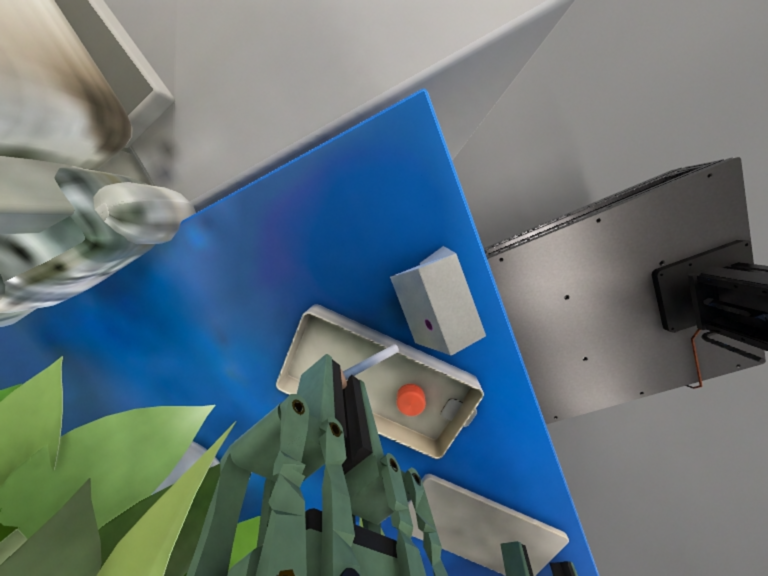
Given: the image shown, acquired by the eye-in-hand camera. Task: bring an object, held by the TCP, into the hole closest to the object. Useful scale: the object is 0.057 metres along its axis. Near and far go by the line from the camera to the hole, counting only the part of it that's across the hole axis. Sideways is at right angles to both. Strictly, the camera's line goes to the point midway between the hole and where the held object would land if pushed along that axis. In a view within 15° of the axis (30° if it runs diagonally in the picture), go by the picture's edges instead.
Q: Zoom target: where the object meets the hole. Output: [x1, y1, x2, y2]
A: [340, 260, 460, 380]
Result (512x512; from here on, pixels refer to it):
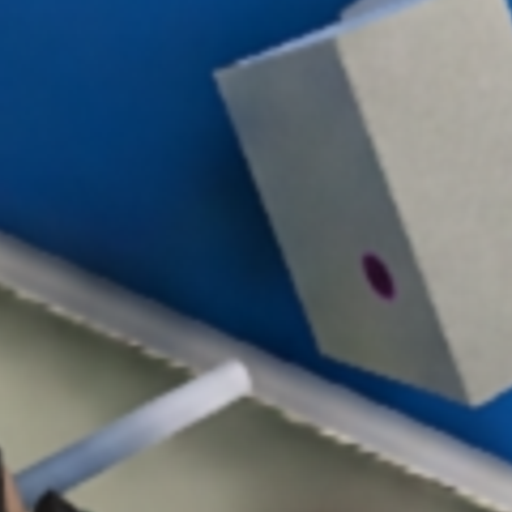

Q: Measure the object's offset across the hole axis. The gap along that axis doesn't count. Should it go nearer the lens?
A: Yes

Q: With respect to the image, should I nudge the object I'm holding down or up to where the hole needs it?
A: up

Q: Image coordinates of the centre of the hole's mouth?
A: (378, 276)

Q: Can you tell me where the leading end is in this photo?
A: (244, 373)

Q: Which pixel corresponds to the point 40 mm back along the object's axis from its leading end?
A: (22, 488)

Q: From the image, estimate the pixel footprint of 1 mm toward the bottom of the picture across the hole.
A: 6.3

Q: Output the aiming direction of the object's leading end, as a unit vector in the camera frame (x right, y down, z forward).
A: [0.88, -0.37, 0.31]

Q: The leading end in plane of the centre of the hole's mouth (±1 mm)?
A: No

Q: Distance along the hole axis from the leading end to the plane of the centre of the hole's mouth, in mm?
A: 23 mm

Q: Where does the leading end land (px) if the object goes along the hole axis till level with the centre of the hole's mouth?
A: (359, 315)

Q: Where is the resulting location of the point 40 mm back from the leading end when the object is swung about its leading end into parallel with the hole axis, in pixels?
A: (21, 486)
